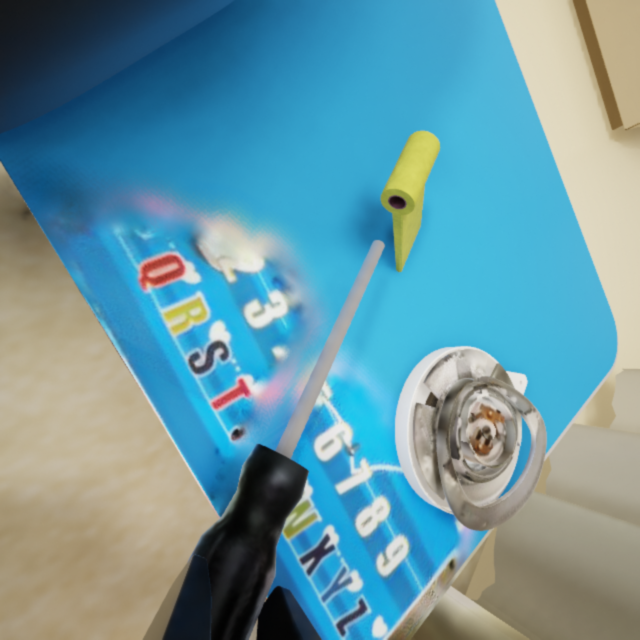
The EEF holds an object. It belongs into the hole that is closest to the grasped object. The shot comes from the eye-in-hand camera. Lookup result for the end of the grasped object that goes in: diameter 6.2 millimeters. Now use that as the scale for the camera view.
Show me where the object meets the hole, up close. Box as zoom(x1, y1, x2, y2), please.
zoom(340, 170, 470, 300)
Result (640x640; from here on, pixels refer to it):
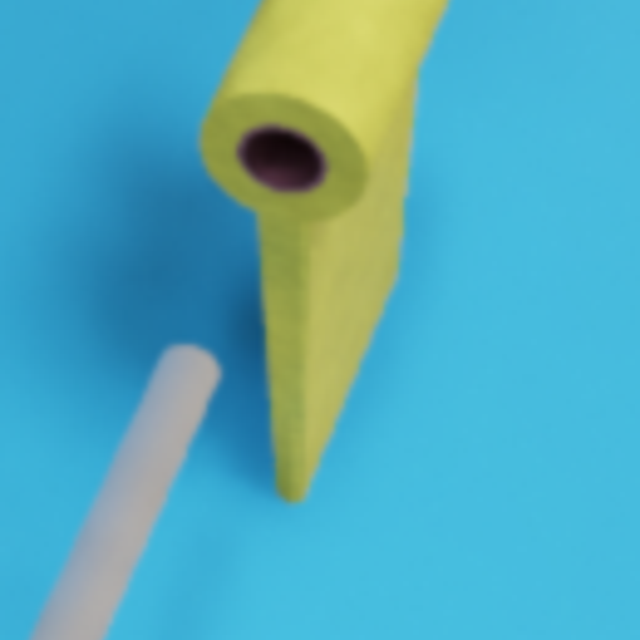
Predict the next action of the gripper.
Tilt the object's tail end 9° farther from the camera, pivoting on its leading end. Shift the object 5.5 mm closer to the camera. Then push it straight in.
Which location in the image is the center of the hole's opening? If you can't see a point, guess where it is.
(281, 159)
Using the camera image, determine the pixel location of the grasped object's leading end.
(191, 365)
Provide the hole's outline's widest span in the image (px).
80
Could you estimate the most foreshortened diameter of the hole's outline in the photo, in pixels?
55
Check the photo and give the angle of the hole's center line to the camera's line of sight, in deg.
50
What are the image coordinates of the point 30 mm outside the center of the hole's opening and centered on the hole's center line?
(172, 397)
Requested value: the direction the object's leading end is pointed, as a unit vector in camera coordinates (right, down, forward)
[0.39, -0.80, 0.46]
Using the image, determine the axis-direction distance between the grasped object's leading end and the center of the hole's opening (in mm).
22.3
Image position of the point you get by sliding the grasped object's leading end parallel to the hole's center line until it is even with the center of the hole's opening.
(269, 194)
